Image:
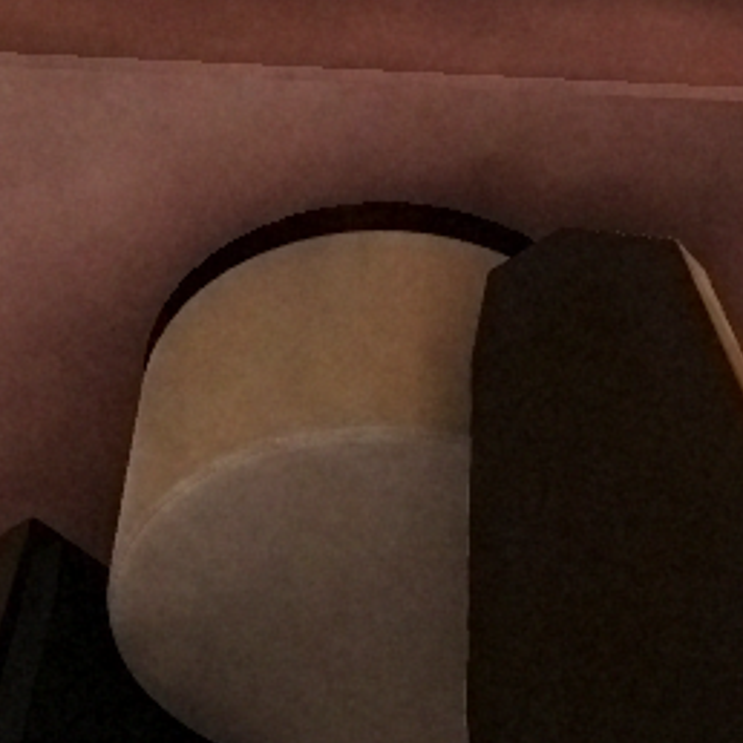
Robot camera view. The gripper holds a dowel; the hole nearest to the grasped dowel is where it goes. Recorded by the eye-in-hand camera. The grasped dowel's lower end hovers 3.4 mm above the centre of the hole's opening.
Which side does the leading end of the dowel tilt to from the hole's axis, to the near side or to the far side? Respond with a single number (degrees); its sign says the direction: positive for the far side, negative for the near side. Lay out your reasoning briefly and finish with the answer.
If it were straight, the dowel would be seen about 47° from end-on
It's seen about 46° from end-on
Its back end leans 47 - 46 = 1° to the near side, so its leading end points to the far side
=> 1

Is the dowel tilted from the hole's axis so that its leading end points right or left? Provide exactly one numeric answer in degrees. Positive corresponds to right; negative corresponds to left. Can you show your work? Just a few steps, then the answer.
Leading end at (383, 407)
10 mm back along its center line: (379, 549)
If it were straight, that would be at (383, 551)
The difference has a component of 4.1 px left
At about 19.27 px/mm, that's 4.1 / 19.27 = 0.2 mm
Its back end leans asin(0.2 / 10) = 1° that way, so its leading end points right
=> 1

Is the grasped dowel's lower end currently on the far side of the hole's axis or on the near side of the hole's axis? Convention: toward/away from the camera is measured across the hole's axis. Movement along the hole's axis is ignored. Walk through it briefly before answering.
Leading end at (383, 407), hole at (382, 382)
Gap along the axis ≈ 3.4 mm
Pushed straight in, it lands at (383, 363)
Its miss has a component of 19.6 px to the near side
Scale that way ≈ 12.27 px/mm
Offset = 19.6 / 12.27 = 1.6 mm
=> near side

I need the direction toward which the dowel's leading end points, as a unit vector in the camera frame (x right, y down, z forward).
[-0.02, -0.54, 0.84]

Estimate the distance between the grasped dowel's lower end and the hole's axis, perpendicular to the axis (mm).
1.6
